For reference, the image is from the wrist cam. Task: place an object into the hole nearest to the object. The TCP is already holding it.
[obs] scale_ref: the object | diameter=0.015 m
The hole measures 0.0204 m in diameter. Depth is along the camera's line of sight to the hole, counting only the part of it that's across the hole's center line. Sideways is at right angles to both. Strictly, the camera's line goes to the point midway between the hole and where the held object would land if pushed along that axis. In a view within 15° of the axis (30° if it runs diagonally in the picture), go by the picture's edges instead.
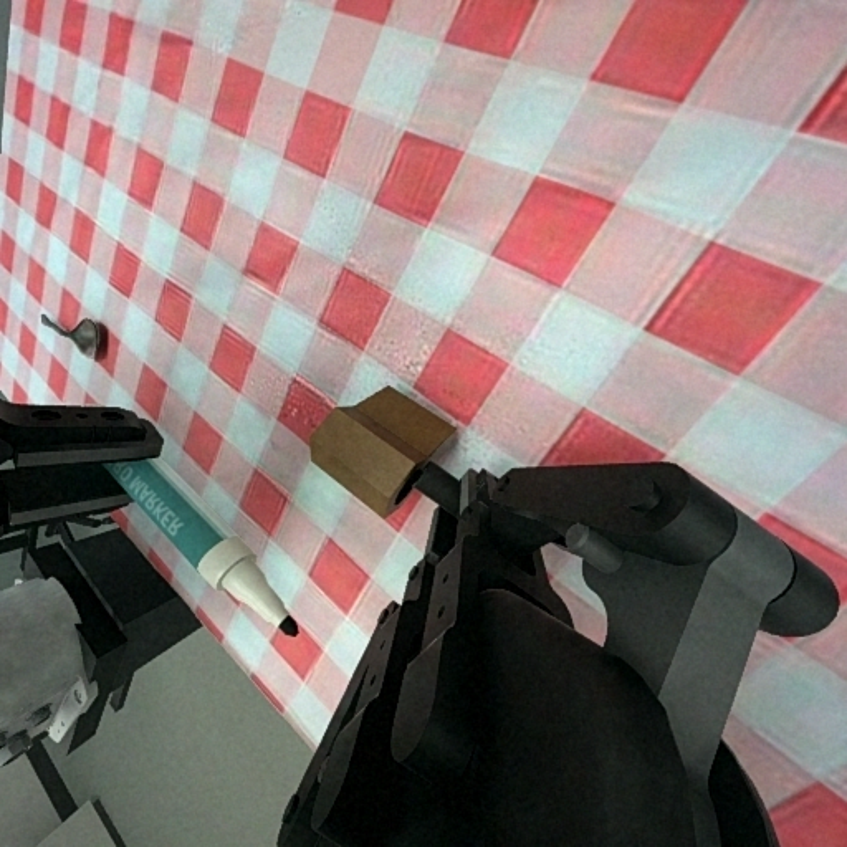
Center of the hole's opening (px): (408, 487)
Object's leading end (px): (421, 473)
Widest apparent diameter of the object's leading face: 33 px
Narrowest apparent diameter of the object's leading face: 3 px
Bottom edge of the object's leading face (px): (412, 486)
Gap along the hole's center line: 2.5 mm
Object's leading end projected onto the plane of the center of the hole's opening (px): (417, 470)
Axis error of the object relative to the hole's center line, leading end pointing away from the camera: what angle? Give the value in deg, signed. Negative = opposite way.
-16
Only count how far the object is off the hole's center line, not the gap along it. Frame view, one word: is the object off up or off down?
up
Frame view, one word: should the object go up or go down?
down
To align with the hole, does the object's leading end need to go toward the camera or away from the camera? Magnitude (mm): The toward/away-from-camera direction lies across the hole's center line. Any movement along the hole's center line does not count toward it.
Hard to tell from this view: somewhere between 3.0 mm toward and 13.0 mm away. A closer look or another angle would help.
